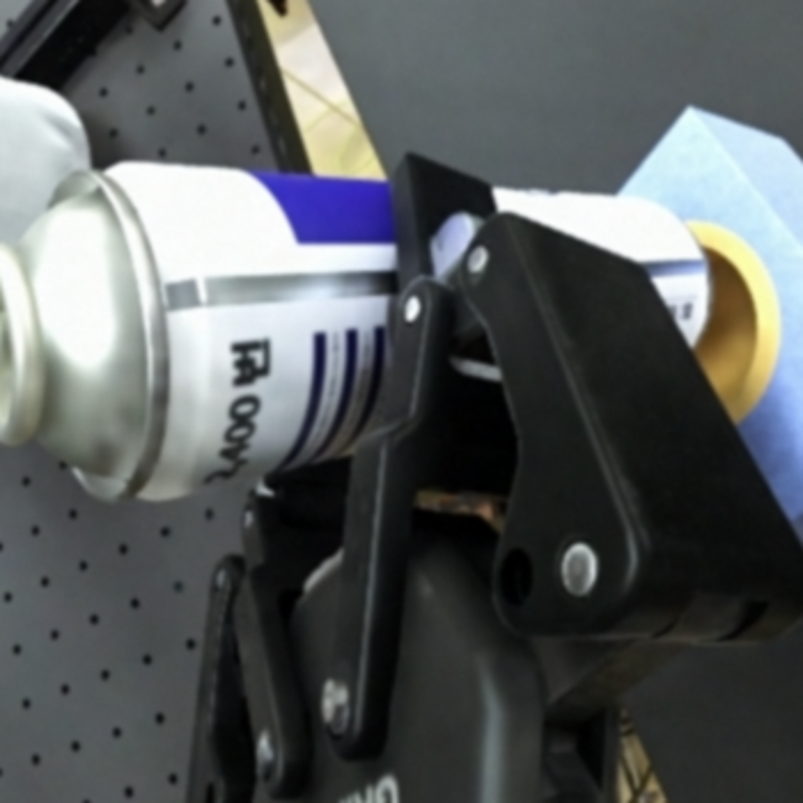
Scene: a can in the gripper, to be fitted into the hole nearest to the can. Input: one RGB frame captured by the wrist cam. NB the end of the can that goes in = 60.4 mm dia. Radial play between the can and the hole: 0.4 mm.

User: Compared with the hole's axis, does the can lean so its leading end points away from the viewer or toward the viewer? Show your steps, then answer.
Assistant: If it were straight, the can would be seen about 42° from end-on
It's seen about 34° from end-on
Its back end leans 42 - 34 = 8° toward the viewer, so its leading end points away from the viewer
Final answer: Away
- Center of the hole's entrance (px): (679, 330)
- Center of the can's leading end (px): (633, 290)
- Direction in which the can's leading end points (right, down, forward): [0.70, -0.07, 0.71]
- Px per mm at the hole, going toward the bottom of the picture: 2.9
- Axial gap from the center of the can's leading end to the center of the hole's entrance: 22.2 mm
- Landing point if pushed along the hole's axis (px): (675, 295)
